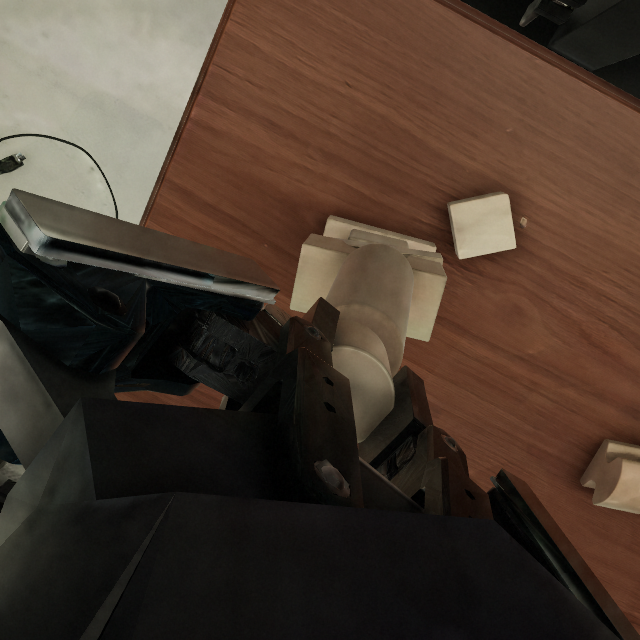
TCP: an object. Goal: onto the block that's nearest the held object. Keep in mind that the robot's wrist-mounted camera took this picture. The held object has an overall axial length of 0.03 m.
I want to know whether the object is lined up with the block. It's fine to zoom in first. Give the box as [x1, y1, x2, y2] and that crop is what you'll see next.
[260, 240, 460, 440]
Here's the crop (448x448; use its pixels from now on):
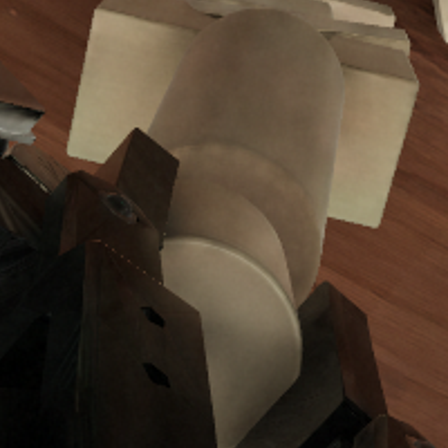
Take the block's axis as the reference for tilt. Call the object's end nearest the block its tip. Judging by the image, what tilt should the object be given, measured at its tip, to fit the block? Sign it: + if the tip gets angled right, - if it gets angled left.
3°
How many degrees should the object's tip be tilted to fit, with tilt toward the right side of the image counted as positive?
3°
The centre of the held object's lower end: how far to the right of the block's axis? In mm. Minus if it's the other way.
-3.2
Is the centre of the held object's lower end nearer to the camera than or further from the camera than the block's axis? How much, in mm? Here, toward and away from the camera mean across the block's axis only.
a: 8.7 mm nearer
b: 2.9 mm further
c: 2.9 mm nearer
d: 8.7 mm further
b
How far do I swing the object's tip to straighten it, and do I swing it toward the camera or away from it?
4°, toward the camera
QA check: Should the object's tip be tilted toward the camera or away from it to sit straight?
The tip should be tilted 4° toward the camera.
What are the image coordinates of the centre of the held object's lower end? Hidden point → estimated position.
(184,275)
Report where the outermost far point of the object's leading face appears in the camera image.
(167,369)
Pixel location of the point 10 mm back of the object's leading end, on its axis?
(183,297)
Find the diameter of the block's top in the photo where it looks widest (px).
218
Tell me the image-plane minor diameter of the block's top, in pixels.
204
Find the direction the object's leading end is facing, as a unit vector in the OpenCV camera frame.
[0.05, -0.23, 0.97]
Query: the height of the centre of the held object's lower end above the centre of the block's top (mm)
4.7
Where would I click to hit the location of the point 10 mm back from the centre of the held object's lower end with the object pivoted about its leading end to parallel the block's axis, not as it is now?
(178,302)
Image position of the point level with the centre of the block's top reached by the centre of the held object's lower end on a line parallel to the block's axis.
(186,263)
